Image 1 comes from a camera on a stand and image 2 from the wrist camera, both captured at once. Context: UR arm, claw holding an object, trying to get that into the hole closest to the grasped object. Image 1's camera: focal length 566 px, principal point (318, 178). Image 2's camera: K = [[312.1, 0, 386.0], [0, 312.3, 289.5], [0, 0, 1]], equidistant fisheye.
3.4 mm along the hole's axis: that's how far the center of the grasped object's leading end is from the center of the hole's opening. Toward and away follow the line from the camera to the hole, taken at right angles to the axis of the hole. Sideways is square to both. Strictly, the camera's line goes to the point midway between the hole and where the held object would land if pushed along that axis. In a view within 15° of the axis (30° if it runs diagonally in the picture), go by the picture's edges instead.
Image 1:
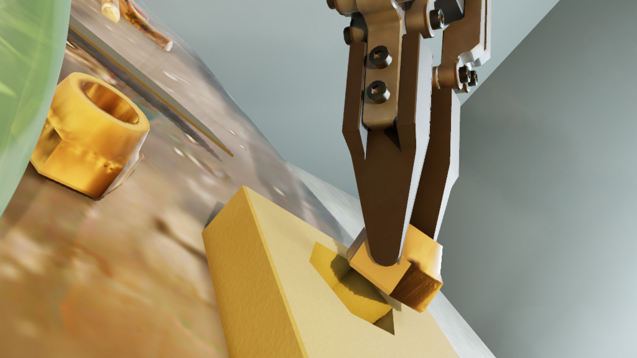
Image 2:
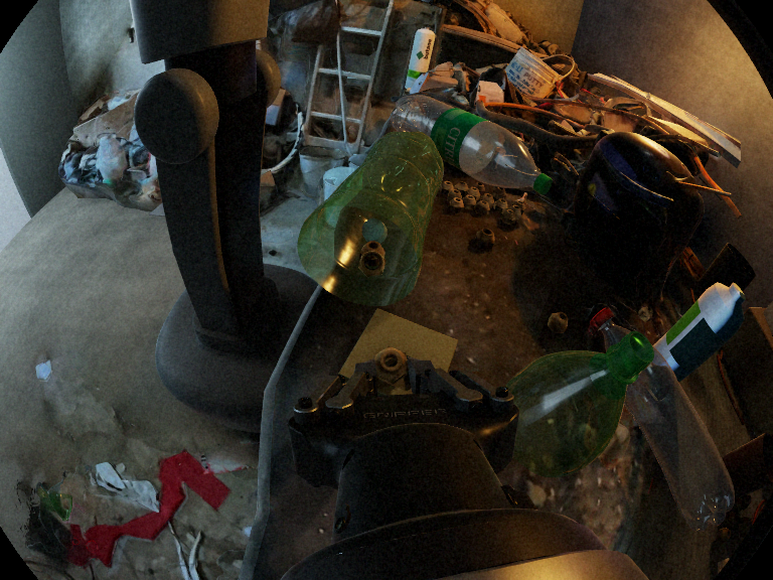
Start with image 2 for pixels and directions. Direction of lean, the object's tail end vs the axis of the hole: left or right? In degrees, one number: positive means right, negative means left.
-2

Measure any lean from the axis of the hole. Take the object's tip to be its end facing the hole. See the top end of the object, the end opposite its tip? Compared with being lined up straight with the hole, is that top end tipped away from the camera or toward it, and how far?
Toward the camera, 13 degrees.

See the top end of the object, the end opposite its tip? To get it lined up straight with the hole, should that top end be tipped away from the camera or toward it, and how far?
Away from the camera, 13 degrees.
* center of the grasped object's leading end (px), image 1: (381, 283)
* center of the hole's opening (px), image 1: (353, 285)
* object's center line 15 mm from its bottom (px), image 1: (412, 239)
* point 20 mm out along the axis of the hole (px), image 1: (404, 232)
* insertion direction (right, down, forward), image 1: [-0.65, 0.73, 0.21]
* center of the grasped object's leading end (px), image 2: (390, 367)
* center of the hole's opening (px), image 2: (403, 371)
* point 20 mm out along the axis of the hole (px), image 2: (407, 358)
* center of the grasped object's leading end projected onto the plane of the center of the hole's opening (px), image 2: (390, 369)
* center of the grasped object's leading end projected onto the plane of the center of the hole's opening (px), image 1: (373, 291)

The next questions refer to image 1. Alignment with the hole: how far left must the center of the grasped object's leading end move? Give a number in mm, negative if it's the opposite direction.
5.0
